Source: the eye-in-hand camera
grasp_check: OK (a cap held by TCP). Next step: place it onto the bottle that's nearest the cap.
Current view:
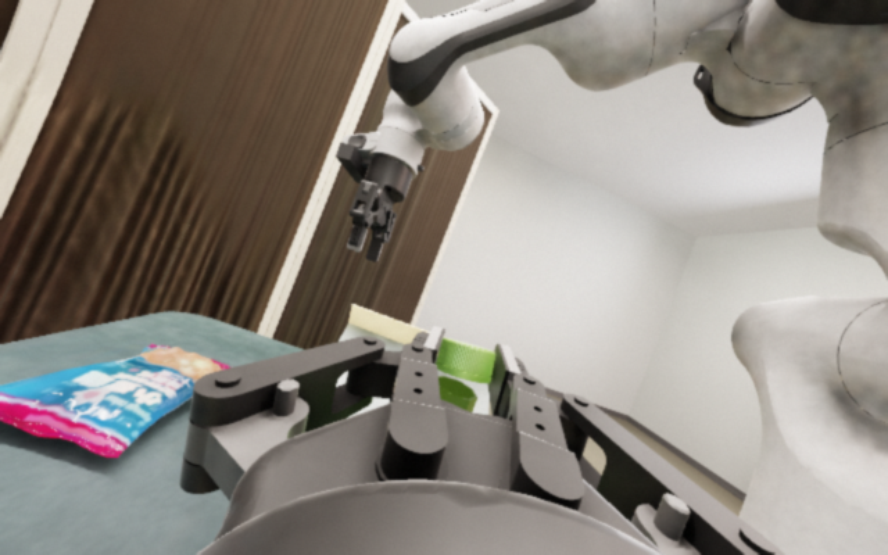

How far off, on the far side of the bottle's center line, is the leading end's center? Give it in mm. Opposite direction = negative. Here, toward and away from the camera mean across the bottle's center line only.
2

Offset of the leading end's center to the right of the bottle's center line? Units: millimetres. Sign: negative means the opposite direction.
1

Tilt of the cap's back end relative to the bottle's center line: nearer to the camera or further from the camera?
further

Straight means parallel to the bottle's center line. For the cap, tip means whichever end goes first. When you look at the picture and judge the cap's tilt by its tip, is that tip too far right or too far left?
The tip is too far right.

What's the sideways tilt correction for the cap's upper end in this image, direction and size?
Right, 8°

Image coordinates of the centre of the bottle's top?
(455, 387)

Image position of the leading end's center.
(462, 374)

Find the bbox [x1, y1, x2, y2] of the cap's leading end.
[434, 365, 490, 383]

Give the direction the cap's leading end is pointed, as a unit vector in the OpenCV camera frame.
[-0.26, 0.95, -0.17]

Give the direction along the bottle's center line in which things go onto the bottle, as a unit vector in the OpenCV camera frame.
[-0.36, 0.93, -0.01]

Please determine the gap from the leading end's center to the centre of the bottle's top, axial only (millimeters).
7

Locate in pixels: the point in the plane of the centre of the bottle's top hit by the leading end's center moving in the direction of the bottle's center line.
(457, 386)

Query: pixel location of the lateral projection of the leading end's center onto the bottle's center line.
(460, 374)
